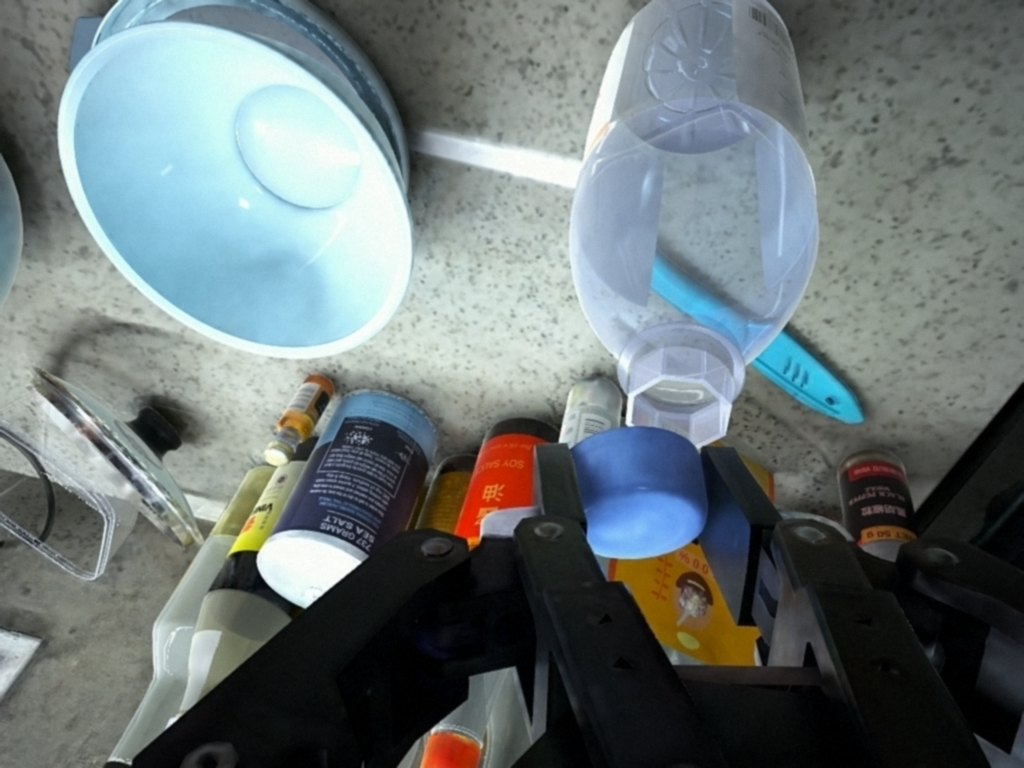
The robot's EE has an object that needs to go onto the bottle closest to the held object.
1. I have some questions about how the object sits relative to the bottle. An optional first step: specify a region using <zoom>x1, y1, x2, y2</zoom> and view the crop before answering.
<zoom>510, 260, 810, 560</zoom>
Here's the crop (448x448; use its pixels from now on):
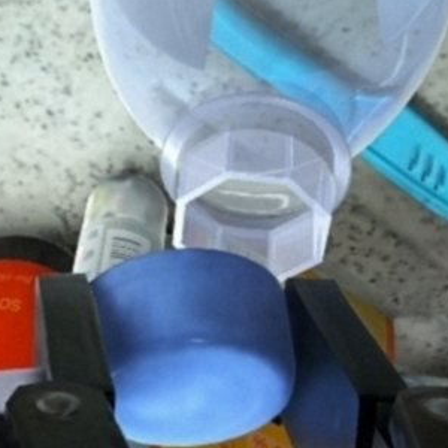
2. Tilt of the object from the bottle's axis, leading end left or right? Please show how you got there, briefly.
Leading end at [178, 311]
10 mm back along its center line: [185, 367]
If it were straight, that would be at [172, 361]
The difference has a component of 13.4 px right
At about 6.94 px/mm, that's 13.4 / 6.94 = 1.9 mm
Its back end leans asin(1.9 / 10) = 11° that way, so its leading end points left
Answer: Left
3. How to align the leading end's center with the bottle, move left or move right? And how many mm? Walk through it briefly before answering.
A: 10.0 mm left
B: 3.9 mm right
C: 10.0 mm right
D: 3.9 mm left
Leading end at [178, 311], bottle at [249, 231]
Gap along the axis ≈ 22.2 mm
Pushed straight on, it lands at [189, 212]
Its miss has a component of 61.2 px left
Scale that way ≈ 6.12 px/mm
Offset = 61.2 / 6.12 = 10.0 mm
Answer: C
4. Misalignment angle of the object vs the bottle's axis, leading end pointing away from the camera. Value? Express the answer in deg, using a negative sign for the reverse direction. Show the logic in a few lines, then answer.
If it were straight, the object would be seen about 48° from end-on
It's seen about 56° from end-on
Its back end leans 56 - 48 = 8° away from the camera, so its leading end points toward the camera
Answer: -8
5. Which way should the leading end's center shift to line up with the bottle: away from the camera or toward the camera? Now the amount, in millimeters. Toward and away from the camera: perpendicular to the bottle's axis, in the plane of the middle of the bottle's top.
Away, 3.0 mm
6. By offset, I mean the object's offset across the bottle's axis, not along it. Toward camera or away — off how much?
3.0 mm toward the camera.
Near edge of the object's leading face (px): [184, 246]
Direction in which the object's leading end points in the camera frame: [0.00, -0.75, 0.66]
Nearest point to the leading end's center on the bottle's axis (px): [243, 331]
